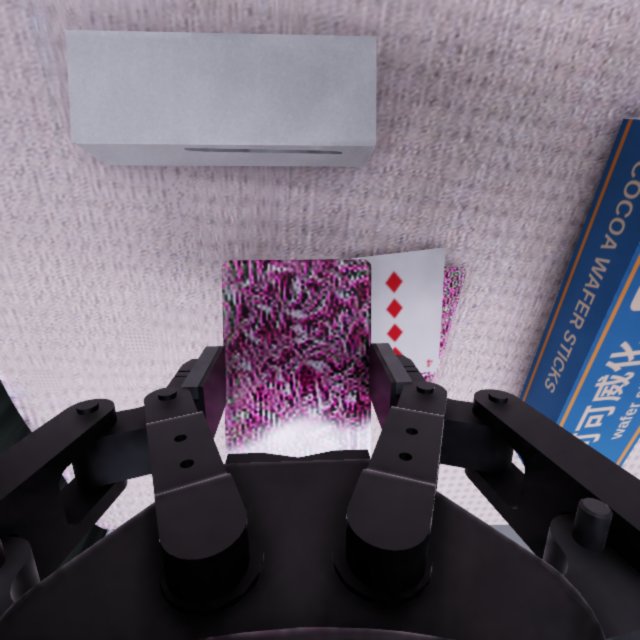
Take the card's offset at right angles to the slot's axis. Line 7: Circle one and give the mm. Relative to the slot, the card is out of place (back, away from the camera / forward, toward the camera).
Forward, toward the camera, 4 mm
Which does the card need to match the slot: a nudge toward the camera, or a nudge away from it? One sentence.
It needs a nudge away from the camera.
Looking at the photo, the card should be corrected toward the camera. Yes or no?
No
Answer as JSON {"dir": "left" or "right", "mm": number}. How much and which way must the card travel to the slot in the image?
{"dir": "left", "mm": 12}
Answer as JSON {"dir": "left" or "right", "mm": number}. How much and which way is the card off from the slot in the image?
{"dir": "right", "mm": 12}
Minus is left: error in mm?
12 mm
